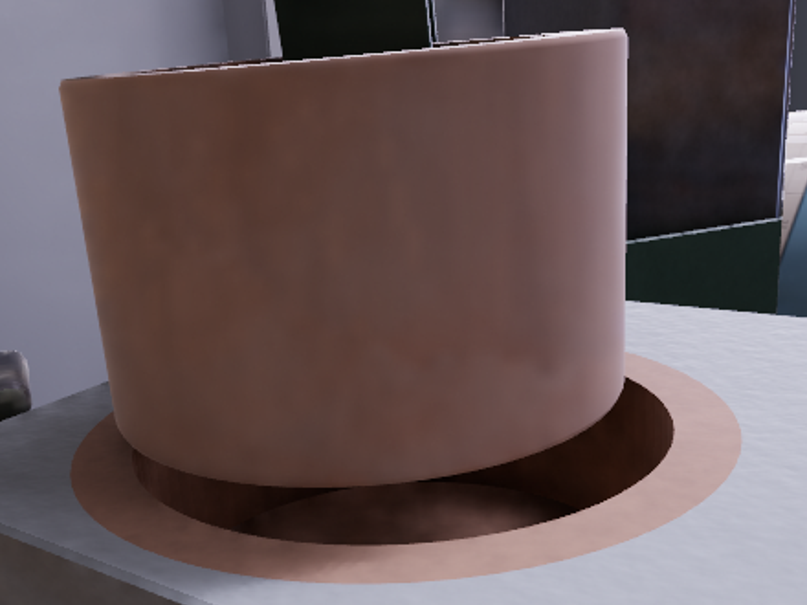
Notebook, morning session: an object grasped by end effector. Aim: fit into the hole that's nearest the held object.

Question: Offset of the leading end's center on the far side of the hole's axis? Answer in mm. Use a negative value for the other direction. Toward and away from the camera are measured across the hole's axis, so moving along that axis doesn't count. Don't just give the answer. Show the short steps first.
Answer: Leading end at (366, 384), hole at (397, 420)
Gap along the axis ≈ 4.2 mm
Pushed straight in, it lands at (368, 408)
Its miss has a component of 13.8 px away from the camera
Scale that way ≈ 2.22 px/mm
Offset = 13.8 / 2.22 = 6.2 mm
=> 6.2

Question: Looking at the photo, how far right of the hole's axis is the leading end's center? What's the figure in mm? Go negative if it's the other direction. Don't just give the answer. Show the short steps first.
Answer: Leading end at (366, 384), hole at (397, 420)
Gap along the axis ≈ 4.2 mm
Pushed straight in, it lands at (368, 408)
Its miss has a component of 28.0 px left
Scale that way ≈ 6.35 px/mm
Offset = 28.0 / 6.35 = 4.4 mm
=> -4.4

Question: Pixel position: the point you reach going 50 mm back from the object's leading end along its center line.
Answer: (340, 53)

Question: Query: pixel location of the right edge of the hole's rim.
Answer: (663, 403)

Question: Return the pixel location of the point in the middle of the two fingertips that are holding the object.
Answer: (381, 177)

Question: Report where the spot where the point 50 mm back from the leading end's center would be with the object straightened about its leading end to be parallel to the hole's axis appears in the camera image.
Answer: (342, 53)
